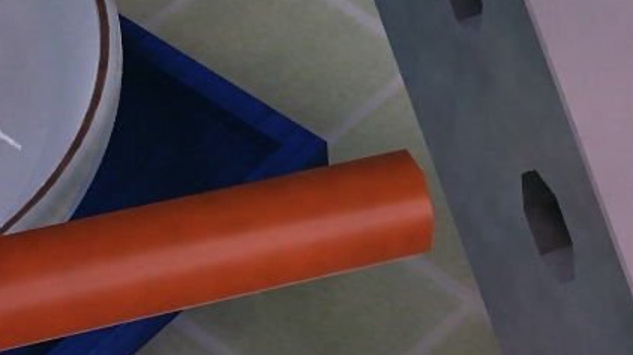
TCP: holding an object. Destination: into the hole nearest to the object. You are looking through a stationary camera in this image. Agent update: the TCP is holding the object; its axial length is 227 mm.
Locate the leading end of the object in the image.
(413, 202)
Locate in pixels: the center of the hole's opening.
(547, 226)
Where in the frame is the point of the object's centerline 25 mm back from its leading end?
(261, 236)
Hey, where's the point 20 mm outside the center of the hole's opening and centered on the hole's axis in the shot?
(431, 268)
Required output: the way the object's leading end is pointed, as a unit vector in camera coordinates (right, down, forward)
[0.91, -0.19, 0.37]
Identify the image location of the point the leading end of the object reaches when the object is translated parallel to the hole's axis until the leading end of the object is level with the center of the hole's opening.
(534, 159)
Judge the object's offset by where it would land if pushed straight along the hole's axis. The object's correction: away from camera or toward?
Away from the camera.
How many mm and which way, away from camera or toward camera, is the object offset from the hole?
5.0 mm toward the camera.
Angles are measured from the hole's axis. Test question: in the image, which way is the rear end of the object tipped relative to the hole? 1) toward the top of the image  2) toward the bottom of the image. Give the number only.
1
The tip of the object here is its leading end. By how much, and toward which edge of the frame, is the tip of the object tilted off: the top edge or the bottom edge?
6.3° toward the bottom edge
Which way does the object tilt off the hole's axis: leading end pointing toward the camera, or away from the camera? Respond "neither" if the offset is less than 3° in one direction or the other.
away
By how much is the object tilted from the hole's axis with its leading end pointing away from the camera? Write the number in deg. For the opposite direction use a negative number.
5.0
